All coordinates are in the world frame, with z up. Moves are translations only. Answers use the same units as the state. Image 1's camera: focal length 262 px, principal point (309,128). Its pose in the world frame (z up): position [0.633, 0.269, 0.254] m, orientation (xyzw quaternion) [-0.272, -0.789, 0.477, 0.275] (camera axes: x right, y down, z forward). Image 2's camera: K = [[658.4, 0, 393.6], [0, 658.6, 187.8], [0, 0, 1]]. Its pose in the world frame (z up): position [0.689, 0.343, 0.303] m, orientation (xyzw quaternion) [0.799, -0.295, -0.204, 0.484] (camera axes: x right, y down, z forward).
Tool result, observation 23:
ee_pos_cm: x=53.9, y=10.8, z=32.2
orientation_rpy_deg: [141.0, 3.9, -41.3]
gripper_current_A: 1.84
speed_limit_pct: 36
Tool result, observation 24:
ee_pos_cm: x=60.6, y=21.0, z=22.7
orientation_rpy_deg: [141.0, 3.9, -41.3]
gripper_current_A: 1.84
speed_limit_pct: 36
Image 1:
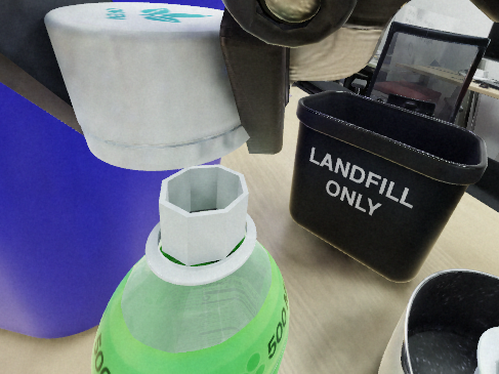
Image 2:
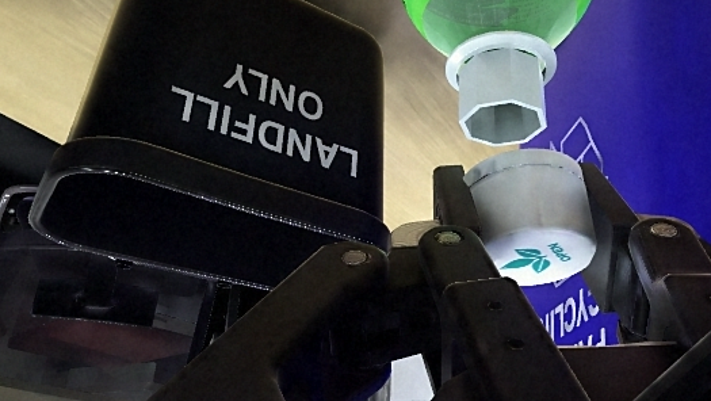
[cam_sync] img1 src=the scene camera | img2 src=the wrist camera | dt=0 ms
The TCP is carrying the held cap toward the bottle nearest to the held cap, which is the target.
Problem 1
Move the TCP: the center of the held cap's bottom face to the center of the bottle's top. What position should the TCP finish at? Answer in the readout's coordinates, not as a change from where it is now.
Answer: x=59.6, y=20.1, z=20.2

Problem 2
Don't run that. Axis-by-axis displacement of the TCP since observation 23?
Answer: x=6.7, y=10.2, z=-9.5

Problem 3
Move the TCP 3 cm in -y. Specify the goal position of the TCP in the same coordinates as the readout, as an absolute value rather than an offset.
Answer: x=60.6, y=18.0, z=22.7
